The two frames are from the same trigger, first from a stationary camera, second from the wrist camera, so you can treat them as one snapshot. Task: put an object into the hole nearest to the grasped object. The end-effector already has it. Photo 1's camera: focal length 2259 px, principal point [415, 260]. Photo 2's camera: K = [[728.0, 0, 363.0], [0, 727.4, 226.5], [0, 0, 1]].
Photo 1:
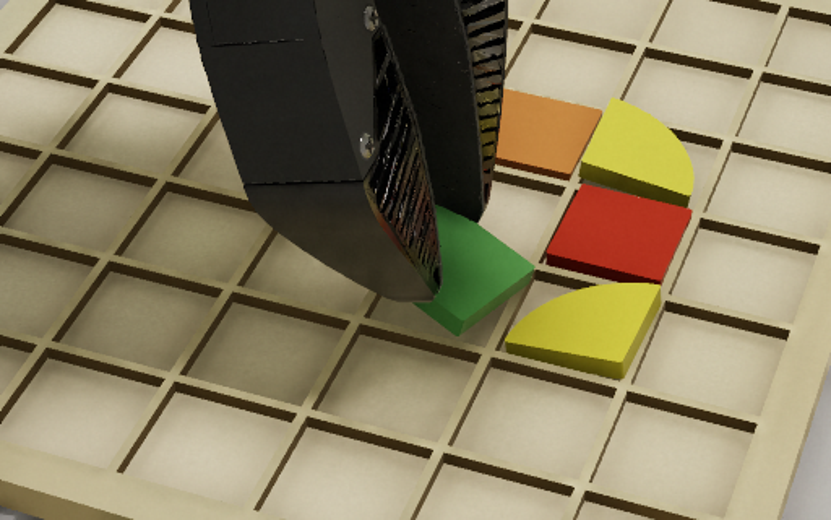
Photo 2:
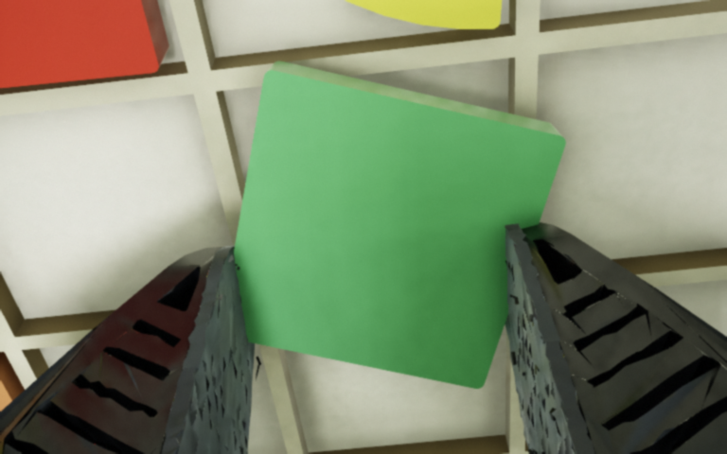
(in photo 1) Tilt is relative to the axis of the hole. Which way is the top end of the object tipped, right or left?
It's tipped right.

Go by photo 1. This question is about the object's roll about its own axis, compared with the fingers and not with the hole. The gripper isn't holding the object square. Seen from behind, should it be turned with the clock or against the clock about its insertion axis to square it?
It should be turned against the clock.

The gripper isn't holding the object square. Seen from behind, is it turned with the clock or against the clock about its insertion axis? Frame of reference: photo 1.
It's turned with the clock.

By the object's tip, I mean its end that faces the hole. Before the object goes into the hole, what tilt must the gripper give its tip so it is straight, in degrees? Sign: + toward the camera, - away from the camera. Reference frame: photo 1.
+3.1°

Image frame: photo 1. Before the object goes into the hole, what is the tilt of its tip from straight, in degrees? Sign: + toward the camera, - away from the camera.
-3.1°

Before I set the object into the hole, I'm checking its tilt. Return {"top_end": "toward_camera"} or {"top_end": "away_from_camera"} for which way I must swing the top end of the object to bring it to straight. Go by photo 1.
{"top_end": "away_from_camera"}

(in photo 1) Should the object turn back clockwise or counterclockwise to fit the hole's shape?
counterclockwise

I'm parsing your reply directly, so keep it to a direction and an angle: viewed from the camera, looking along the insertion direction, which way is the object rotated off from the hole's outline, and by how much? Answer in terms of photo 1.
clockwise 18.7°

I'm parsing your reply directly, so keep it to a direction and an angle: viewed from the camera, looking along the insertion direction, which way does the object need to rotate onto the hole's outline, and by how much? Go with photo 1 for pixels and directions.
counterclockwise 18.7°
